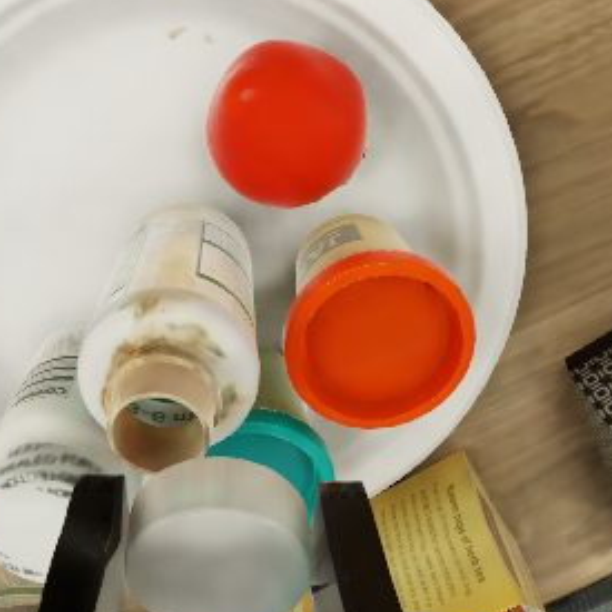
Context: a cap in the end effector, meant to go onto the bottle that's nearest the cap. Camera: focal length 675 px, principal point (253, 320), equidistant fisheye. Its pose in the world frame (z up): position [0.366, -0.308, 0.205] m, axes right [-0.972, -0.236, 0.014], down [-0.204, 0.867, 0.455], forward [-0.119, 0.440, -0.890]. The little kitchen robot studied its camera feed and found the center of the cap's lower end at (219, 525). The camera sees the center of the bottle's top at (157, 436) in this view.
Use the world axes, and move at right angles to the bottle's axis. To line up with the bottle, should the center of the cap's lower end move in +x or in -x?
+x

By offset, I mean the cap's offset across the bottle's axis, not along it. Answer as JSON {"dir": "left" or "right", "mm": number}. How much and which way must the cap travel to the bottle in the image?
{"dir": "left", "mm": 12}

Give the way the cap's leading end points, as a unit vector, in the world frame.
[0.00, 0.02, -1.00]

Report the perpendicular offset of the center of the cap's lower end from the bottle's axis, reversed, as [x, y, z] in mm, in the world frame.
[11.1, 12.3, 0.0]

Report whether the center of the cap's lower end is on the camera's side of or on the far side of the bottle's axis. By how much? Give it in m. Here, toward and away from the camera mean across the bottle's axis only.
camera's side, 0.011 m

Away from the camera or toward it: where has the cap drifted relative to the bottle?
Toward it

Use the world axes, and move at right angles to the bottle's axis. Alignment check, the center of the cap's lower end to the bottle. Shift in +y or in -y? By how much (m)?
+y, 0.012 m
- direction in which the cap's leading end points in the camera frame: [-0.02, -0.43, 0.90]
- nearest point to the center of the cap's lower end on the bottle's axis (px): (136, 564)
